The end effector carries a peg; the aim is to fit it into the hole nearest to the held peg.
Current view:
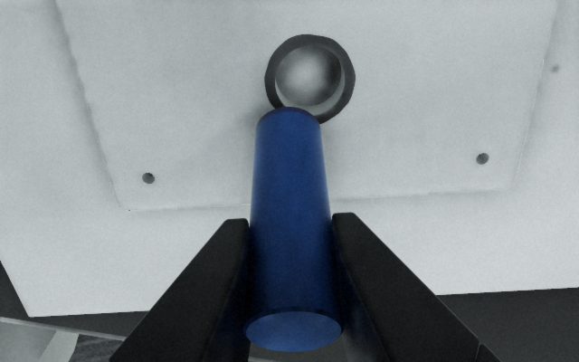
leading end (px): [288, 132]
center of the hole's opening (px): [310, 82]
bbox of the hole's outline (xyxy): [275, 45, 345, 116]
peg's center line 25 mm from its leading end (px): [290, 211]
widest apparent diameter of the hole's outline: 72 px
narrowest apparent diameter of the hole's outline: 69 px
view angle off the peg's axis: 39 degrees
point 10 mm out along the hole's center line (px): [313, 93]
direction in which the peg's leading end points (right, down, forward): [-0.02, -0.72, 0.70]
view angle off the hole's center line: 15 degrees

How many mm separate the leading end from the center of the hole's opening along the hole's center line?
Hard to tell when looking along the axis: about 1 to 12 mm. A look from the side would settle it.
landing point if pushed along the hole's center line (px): [287, 125]

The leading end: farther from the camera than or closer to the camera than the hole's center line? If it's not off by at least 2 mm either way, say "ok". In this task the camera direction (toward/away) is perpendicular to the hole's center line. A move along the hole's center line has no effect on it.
farther

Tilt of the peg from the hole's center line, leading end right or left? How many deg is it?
2 degrees right

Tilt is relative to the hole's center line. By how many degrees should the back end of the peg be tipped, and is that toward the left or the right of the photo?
2°, toward the right.

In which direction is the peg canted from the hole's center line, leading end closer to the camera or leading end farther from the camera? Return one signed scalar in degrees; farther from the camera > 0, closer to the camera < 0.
-18
